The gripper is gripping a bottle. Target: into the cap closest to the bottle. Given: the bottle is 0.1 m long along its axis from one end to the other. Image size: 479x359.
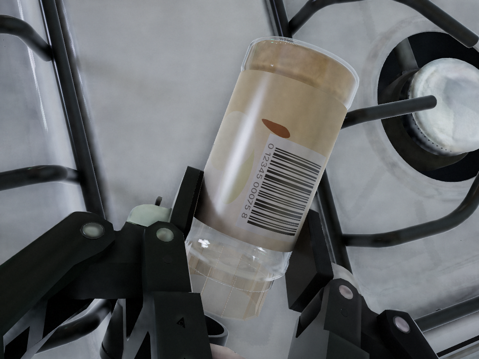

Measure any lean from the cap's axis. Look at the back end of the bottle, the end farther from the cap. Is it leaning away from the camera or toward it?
Toward it

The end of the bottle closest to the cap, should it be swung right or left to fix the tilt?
It should be swung right.

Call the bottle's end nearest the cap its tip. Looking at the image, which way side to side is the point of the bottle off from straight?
Left

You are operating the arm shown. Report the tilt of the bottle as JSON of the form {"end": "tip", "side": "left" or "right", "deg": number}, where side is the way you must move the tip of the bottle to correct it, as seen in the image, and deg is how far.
{"end": "tip", "side": "right", "deg": 3}

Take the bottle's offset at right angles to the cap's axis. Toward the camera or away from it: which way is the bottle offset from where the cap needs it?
Away

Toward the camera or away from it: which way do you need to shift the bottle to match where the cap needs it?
Toward

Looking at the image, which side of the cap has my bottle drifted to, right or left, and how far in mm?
Right, 13.1 mm

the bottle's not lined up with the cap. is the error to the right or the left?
to the right

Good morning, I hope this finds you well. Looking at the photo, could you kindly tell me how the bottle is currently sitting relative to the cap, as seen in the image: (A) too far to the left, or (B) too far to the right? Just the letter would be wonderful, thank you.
B
